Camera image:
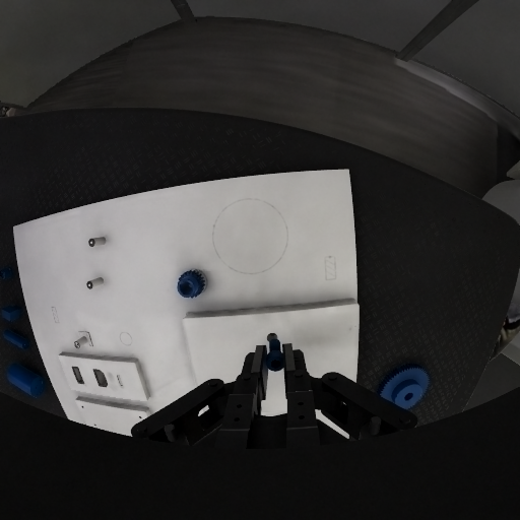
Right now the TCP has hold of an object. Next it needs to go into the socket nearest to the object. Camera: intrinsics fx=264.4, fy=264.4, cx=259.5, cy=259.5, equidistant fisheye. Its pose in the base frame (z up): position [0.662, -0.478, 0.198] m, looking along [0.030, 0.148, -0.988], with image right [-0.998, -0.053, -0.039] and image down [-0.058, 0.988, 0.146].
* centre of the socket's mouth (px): [272, 338]
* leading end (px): [274, 342]
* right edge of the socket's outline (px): [277, 337]
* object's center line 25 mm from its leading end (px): [275, 361]
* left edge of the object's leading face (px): [269, 343]
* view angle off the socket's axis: 25°
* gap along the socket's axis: 18 mm
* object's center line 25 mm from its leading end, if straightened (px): [275, 358]
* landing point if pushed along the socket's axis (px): [274, 333]
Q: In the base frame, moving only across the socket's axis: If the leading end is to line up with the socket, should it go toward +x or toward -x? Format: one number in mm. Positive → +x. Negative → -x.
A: +1
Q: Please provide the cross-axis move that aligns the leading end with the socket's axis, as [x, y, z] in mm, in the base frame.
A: [1.5, 4.3, 0.0]
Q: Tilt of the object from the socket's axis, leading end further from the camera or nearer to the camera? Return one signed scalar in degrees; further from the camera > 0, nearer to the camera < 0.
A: -4
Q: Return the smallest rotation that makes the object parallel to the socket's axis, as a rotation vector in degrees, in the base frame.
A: [4, 1, 0]
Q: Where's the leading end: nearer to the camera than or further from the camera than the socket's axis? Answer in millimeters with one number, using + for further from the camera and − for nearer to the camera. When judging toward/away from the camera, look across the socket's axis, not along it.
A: -4
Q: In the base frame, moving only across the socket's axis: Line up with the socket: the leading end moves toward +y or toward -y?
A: +y
